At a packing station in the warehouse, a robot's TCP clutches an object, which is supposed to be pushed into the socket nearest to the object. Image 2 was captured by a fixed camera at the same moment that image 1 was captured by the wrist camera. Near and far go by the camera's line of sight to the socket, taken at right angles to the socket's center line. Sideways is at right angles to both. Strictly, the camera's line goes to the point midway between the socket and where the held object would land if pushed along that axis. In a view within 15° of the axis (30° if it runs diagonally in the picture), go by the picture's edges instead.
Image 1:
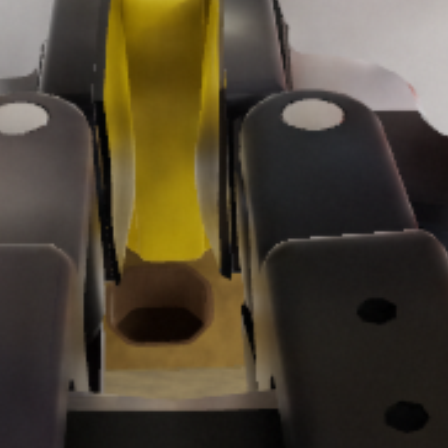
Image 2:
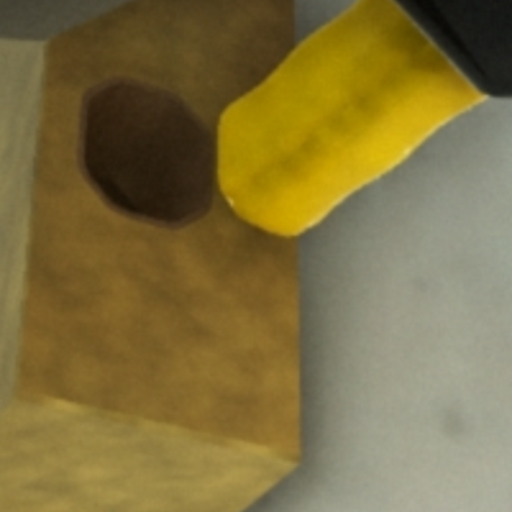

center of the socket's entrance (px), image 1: (159, 304)
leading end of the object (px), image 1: (170, 238)
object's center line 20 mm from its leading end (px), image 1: (167, 149)
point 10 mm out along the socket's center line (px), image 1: (158, 275)
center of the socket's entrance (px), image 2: (146, 151)
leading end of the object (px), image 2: (254, 180)
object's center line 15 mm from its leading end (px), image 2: (361, 93)
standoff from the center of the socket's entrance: 3.1 mm
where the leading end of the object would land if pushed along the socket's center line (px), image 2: (238, 198)
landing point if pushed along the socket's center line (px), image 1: (171, 248)
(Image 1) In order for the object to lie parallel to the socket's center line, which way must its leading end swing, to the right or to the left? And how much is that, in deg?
1 degree left
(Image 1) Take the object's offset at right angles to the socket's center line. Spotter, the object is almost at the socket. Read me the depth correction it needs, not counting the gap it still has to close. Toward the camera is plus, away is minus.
+9.1 mm
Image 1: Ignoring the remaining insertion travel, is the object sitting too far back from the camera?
Yes.
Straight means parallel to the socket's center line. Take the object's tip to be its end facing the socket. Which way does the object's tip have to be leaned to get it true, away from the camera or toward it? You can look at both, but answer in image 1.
Away
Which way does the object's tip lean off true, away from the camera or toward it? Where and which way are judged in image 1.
Toward
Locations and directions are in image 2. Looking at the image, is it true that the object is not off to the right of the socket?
No
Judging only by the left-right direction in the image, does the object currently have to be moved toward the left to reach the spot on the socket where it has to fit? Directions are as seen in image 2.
Yes
